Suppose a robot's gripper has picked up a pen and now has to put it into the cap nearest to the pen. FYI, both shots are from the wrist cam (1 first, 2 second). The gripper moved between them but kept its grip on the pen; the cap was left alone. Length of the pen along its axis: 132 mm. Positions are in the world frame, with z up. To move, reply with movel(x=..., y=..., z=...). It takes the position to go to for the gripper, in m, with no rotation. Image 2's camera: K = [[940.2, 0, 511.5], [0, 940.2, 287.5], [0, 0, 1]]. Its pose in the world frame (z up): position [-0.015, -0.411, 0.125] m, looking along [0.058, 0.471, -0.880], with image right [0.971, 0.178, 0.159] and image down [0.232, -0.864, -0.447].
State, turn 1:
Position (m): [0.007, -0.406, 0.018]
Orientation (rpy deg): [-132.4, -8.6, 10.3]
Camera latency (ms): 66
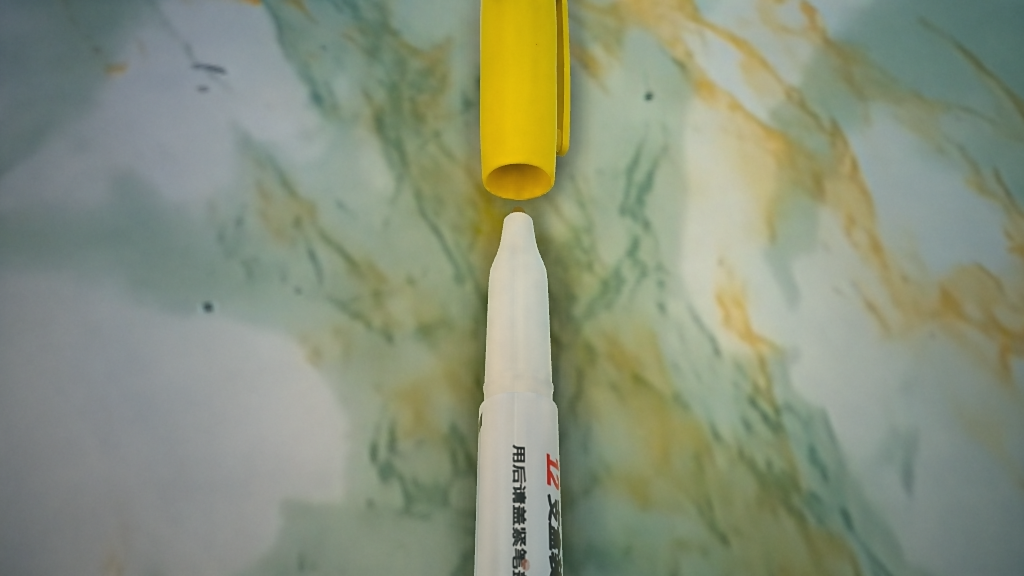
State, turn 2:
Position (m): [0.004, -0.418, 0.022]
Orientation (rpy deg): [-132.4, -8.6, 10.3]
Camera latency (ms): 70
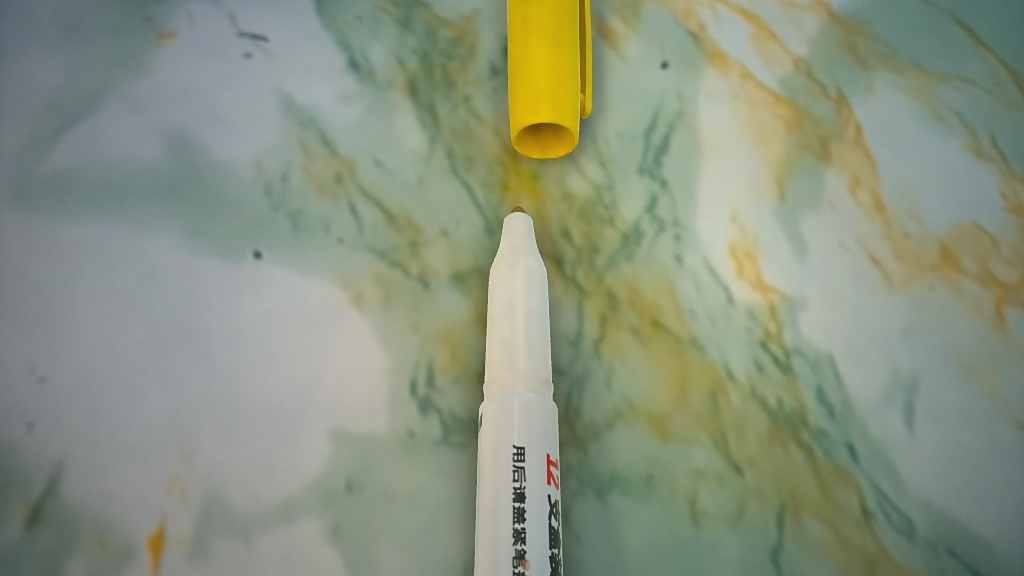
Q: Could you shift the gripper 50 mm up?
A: movel(x=0.004, y=-0.418, z=0.072)
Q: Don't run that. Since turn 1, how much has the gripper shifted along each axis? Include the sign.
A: [-0.003, -0.012, 0.004]
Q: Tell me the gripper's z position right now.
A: 0.022
